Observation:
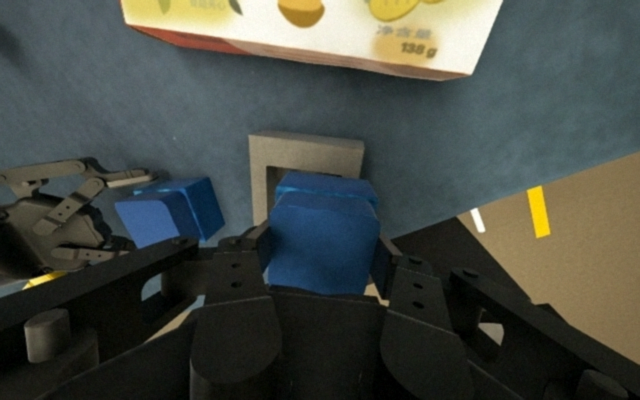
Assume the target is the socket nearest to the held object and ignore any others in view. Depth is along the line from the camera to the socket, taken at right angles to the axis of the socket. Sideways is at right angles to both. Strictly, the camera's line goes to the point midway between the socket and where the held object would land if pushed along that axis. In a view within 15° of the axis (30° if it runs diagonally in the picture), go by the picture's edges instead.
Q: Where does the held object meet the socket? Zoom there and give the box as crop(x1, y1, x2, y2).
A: crop(190, 90, 440, 340)
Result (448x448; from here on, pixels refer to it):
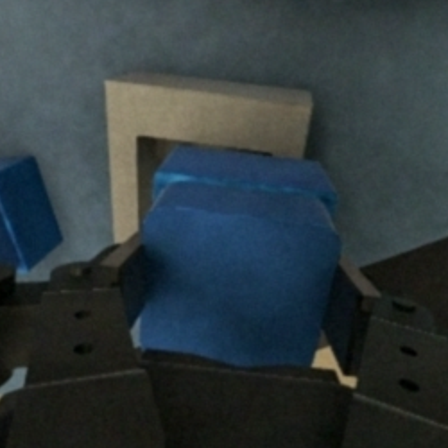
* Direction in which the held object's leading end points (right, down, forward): [0.04, -0.37, 0.93]

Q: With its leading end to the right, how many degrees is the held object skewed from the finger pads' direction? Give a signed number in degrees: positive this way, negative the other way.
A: 0
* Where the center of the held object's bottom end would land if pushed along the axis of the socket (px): [241, 211]
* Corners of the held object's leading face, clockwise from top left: [174, 144], [320, 161], [294, 285], [167, 270]
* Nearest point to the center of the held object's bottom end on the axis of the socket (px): [194, 214]
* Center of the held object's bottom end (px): [238, 219]

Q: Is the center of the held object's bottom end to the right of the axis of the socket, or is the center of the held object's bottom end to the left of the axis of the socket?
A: Right

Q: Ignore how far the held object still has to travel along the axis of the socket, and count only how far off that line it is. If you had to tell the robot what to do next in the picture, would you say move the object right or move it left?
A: I'd say move it left.
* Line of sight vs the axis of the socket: 30 degrees
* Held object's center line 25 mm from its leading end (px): [237, 246]

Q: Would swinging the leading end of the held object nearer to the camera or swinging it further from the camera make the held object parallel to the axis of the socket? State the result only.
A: Nearer

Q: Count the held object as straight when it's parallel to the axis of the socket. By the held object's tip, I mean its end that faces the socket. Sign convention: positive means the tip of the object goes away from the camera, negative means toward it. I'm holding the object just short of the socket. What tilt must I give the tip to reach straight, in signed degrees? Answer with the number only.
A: -5

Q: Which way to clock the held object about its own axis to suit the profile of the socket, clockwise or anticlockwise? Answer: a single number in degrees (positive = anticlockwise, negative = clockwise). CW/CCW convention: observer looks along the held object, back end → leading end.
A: 1

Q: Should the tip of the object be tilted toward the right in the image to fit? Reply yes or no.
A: yes

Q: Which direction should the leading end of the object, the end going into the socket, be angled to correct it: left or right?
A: right
